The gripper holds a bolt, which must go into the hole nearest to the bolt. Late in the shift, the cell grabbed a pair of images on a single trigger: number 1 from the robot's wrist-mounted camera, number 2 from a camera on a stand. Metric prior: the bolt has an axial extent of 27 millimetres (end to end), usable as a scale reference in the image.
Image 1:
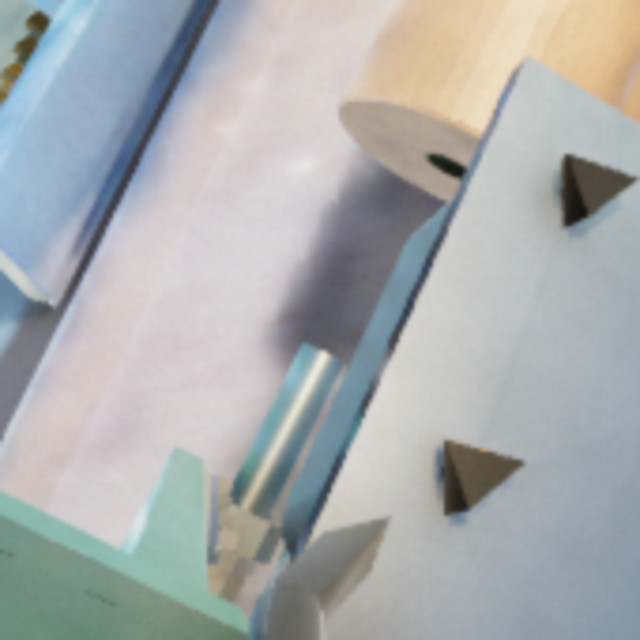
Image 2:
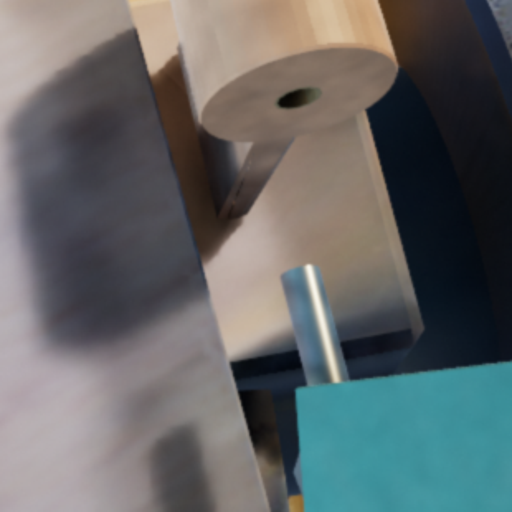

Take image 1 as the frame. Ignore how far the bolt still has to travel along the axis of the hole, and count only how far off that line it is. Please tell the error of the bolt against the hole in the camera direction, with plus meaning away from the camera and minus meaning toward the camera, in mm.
+5.2 mm
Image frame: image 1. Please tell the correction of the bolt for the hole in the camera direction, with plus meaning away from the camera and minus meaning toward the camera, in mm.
-5.2 mm
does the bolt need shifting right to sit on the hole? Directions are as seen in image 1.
yes
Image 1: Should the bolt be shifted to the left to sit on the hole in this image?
No
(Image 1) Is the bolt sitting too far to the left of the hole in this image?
Yes
